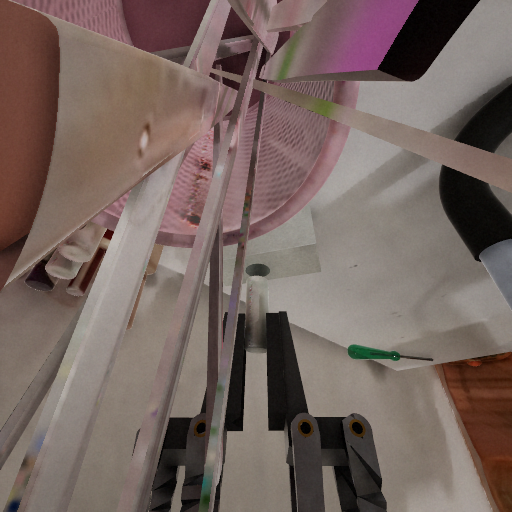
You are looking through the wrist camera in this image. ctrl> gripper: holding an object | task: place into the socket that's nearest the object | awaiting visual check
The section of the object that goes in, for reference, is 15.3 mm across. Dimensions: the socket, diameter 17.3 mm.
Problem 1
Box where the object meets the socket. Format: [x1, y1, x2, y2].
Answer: [190, 200, 340, 350]
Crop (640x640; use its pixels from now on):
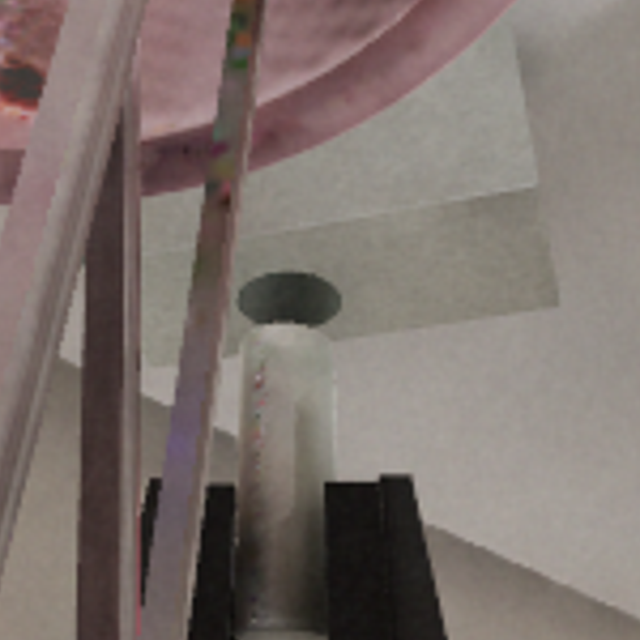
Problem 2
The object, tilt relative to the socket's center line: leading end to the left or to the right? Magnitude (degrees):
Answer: 0°
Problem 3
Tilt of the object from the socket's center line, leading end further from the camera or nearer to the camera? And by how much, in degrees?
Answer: nearer, 2°
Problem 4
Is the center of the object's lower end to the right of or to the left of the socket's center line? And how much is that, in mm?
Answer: 0 mm
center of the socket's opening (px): (289, 301)
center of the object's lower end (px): (287, 339)
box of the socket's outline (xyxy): [236, 271, 341, 329]
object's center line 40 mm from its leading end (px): (281, 588)
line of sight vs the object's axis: 60°
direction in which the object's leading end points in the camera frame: [0.02, -0.81, 0.58]
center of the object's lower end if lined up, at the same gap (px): (288, 340)
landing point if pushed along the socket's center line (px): (287, 301)
